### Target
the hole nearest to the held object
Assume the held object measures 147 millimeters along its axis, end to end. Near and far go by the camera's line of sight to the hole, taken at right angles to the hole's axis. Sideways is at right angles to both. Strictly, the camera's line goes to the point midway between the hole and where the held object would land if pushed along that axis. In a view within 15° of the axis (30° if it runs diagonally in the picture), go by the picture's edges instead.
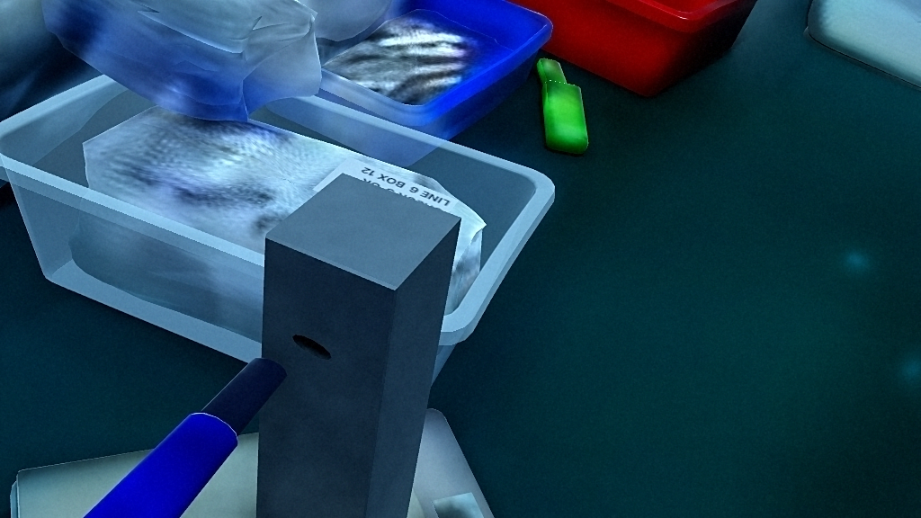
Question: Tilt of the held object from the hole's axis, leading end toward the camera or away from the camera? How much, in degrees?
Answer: 5° away
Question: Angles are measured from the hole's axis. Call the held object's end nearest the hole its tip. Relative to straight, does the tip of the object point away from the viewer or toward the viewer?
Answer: away
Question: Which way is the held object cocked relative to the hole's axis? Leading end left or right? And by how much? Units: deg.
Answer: 2° left
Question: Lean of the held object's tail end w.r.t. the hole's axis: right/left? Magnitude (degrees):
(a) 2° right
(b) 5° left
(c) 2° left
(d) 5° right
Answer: a
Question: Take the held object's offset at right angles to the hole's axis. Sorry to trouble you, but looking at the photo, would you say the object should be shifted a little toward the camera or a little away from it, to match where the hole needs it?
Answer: away
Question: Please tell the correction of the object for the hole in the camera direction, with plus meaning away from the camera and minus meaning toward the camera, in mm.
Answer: +2.1 mm
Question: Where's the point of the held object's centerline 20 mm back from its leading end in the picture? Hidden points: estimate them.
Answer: (214, 428)
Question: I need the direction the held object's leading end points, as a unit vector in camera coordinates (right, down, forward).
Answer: [0.33, -0.46, 0.83]
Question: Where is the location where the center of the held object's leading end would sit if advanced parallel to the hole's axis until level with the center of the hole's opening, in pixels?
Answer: (305, 331)
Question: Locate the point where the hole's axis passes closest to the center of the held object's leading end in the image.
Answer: (282, 378)
